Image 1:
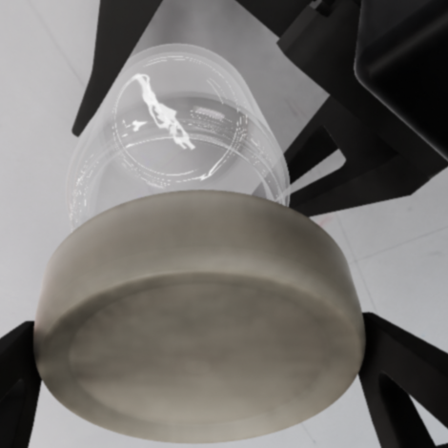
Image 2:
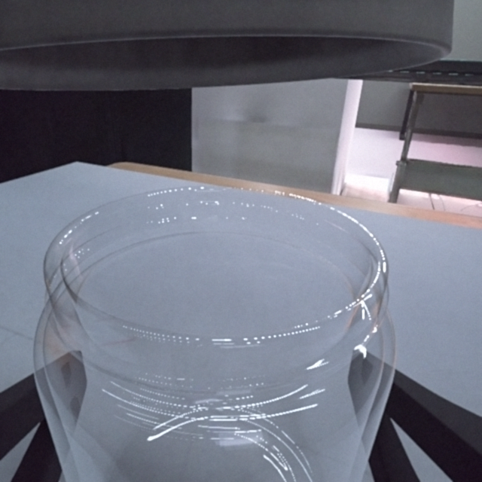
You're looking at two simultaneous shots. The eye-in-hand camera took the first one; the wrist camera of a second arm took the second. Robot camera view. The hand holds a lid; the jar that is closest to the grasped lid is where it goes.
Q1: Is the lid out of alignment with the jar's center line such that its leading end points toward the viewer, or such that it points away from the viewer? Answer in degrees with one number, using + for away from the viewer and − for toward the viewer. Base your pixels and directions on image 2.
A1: -6

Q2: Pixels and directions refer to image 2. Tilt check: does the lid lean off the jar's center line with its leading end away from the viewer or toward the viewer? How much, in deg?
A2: Toward, 6 deg

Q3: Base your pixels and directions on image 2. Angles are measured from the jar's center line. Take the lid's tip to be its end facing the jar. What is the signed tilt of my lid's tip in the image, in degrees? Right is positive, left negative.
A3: 4°

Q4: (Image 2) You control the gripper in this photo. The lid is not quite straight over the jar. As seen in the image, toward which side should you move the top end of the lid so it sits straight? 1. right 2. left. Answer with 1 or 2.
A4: 1
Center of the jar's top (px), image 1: x=177, y=234
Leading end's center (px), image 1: x=194, y=310
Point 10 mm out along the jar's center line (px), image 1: x=177, y=252
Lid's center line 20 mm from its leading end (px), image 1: x=197, y=377
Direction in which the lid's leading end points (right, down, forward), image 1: [0.01, -0.65, 0.76]
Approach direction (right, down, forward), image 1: [0.01, -0.55, 0.84]
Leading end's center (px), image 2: x=195, y=76
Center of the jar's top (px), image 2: x=221, y=232
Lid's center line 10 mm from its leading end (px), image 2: x=190, y=15
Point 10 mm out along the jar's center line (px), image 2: x=222, y=191
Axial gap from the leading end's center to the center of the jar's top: 32.3 mm
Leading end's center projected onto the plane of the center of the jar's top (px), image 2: x=197, y=232
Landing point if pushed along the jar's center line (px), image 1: x=190, y=242
